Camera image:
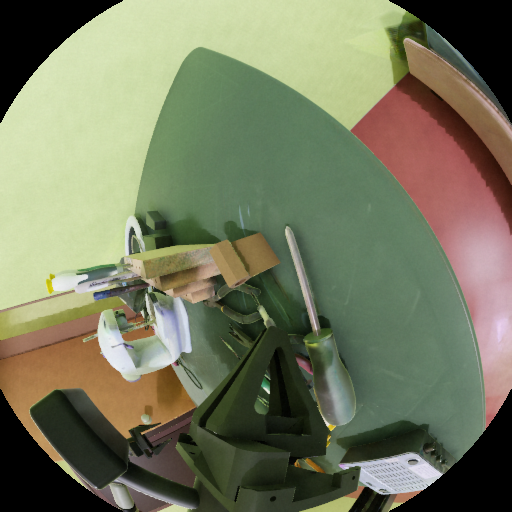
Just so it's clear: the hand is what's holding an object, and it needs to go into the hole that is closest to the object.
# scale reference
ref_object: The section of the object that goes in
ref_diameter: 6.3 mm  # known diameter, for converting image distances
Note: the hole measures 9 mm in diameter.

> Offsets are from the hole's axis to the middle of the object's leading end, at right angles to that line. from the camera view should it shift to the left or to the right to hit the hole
to the left

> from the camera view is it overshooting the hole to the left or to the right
to the right

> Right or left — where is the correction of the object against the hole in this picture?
Left

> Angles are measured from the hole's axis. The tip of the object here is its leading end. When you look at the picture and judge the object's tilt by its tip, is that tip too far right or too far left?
The tip is too far right.

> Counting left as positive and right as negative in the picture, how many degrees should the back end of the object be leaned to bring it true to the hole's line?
-2°

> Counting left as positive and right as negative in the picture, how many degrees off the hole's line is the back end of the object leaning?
2°
